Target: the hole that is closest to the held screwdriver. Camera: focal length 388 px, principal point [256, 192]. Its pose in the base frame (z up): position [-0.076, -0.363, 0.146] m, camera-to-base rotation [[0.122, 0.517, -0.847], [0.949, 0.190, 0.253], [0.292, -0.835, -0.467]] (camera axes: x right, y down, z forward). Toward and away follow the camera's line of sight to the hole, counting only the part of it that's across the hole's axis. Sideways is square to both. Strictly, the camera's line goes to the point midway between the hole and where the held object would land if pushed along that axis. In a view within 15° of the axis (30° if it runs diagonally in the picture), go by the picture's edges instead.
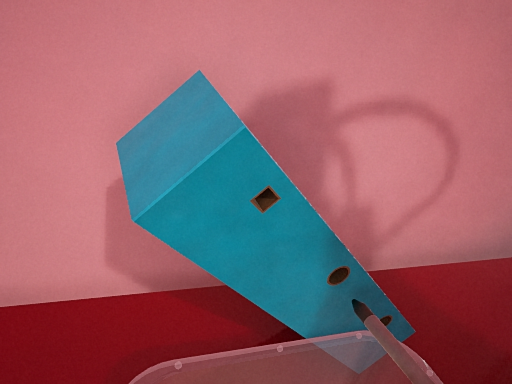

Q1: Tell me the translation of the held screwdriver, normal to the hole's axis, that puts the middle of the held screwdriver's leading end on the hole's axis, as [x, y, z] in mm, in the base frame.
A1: [1.4, -5.4, 6.2]
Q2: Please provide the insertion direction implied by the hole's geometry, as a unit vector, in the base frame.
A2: [-0.97, -0.26, 0.00]
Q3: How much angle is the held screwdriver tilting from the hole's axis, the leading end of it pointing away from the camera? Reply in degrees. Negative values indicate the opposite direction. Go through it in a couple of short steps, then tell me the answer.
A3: Leading end at [353, 300]
20 mm back along its center line: [391, 346]
If it were straight, that would be at [389, 349]
The difference has a component of 0.8 px toward the camera
At about 1.32 px/mm, that's 0.8 / 1.32 = 0.6 mm
Its back end leans asin(0.6 / 20) = 2° that way, so its leading end points away from the camera
=> 2
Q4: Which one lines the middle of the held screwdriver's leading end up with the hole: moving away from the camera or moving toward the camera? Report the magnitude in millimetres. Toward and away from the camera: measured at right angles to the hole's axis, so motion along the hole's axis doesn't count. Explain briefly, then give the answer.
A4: Leading end at [353, 300], hole at [338, 275]
Gap along the axis ≈ 5.8 mm
Pushed straight in, it lands at [344, 287]
Its miss has a component of 12.9 px away from the camera
Scale that way ≈ 1.56 px/mm
Offset = 12.9 / 1.56 = 8.3 mm
=> toward, 8.3 mm
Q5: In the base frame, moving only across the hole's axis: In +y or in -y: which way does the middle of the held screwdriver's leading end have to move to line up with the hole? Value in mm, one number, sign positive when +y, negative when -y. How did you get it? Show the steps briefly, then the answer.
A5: Move right ≈ 1.0 mm, along [-0.17, 0.64, 0.75]
Move away from the camera ≈ -8.3 mm, along [-0.19, 0.72, -0.66]
y: 1.0 × 0.64 + -8.3 × 0.72 = -5.3 mm
=> -5.3
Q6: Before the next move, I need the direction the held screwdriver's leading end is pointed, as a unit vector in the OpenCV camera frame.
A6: [-0.40, -0.49, 0.77]
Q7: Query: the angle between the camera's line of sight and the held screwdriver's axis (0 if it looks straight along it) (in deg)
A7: 60°
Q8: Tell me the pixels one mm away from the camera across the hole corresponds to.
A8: 1.6
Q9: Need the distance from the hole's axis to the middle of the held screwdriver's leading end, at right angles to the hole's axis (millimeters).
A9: 8.3 mm
